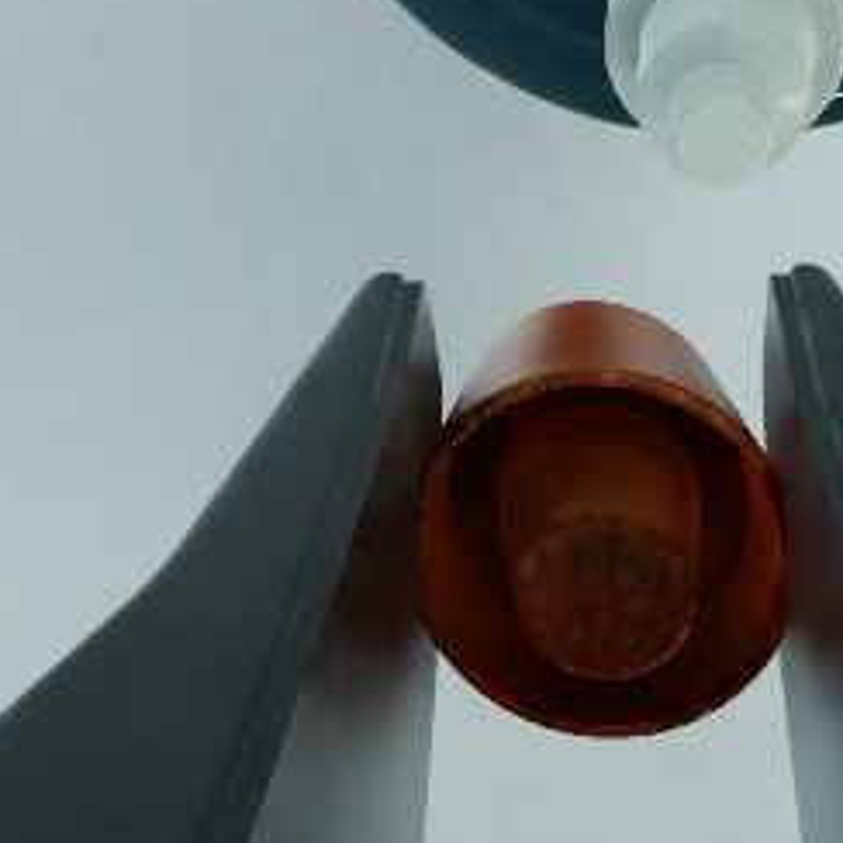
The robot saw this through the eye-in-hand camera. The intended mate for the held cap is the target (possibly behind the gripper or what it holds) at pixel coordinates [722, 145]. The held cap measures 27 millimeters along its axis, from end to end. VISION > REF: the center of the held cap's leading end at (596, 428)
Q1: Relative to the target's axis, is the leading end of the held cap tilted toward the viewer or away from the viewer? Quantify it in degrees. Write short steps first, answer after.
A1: Leading end at (596, 428)
20 mm back along its center line: (579, 558)
If it were straight, that would be at (590, 648)
The difference has a component of 82.8 px toward the viewer
At about 16.84 px/mm, that's 82.8 / 16.84 = 4.9 mm
Its back end leans asin(4.9 / 20) = 14° that way, so its leading end points away from the viewer
Final answer: Away, 14°
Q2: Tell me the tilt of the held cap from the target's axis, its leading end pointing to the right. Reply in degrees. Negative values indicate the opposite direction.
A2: 1
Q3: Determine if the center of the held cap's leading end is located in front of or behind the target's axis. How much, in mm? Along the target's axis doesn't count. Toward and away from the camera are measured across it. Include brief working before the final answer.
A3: Leading end at (596, 428), target at (722, 145)
Gap along the axis ≈ 31.2 mm
Pushed straight on, it lands at (602, 170)
Its miss has a component of 23.9 px away from the viewer
Scale that way ≈ 13.94 px/mm
Offset = 23.9 / 13.94 = 1.7 mm
Final answer: Behind, 1.7 mm
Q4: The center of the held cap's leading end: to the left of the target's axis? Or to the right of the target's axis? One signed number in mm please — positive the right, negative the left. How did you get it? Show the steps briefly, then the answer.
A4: Leading end at (596, 428), target at (722, 145)
Gap along the axis ≈ 31.2 mm
Pushed straight on, it lands at (602, 170)
Its miss has a component of 120.1 px to the left
Scale that way ≈ 15.44 px/mm
Offset = 120.1 / 15.44 = 7.8 mm
Final answer: -7.8
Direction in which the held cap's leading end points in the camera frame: [0.01, -0.33, 0.94]
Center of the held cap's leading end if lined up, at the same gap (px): (738, 398)
